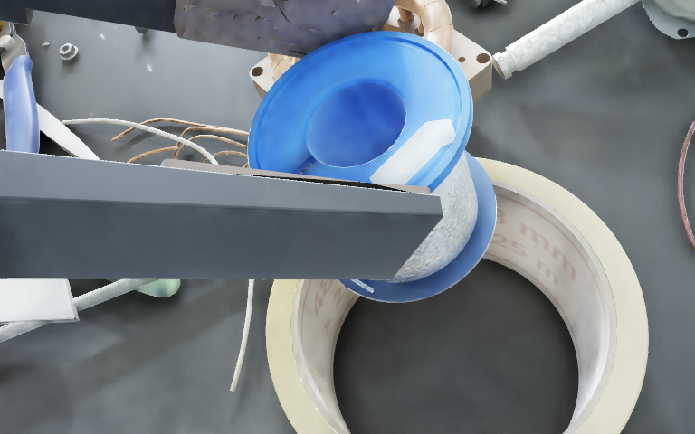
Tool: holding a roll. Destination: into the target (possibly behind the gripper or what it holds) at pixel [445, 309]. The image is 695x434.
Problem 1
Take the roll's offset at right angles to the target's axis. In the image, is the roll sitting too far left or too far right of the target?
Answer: Left
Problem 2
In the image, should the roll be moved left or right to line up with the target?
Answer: Right
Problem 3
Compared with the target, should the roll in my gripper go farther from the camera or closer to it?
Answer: It should go closer to the camera.
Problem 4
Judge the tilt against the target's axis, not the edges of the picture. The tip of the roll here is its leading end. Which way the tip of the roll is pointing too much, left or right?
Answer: It points too much to the right.
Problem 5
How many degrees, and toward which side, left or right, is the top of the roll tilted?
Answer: 8 degrees, left
